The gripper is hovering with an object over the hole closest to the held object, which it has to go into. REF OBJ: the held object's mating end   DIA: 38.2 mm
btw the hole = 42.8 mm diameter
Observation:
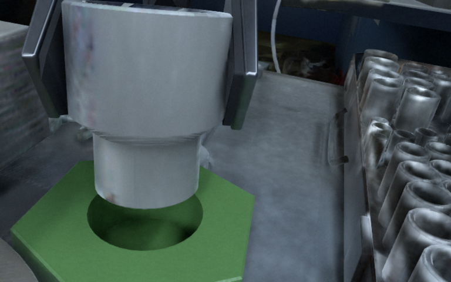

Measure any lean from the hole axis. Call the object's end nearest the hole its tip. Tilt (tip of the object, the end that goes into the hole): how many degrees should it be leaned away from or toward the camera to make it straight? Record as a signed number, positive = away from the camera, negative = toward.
8°
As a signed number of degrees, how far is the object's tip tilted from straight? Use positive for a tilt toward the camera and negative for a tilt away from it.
+8°
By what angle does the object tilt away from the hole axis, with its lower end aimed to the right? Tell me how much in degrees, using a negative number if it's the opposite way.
+1
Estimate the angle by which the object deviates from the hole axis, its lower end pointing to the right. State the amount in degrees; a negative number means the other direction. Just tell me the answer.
+1
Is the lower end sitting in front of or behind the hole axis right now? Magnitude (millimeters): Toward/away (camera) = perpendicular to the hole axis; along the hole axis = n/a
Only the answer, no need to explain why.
Behind, 4.7 mm
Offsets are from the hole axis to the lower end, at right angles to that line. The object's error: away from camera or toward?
Away from the camera.
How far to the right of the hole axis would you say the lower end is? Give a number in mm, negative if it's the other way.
+0.1
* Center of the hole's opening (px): (146, 209)
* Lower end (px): (148, 184)
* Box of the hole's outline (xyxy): [86, 177, 202, 250]
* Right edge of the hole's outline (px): (202, 209)
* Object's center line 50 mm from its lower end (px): (150, 50)
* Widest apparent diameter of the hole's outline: 116 px
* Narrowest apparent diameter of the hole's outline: 73 px
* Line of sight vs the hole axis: 51°
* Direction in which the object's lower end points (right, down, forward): [-0.09, 0.93, 0.35]
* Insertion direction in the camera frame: [-0.12, 0.88, 0.47]
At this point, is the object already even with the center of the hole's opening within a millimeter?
No
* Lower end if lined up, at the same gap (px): (147, 191)
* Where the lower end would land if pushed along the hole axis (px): (147, 201)
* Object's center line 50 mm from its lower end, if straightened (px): (152, 55)
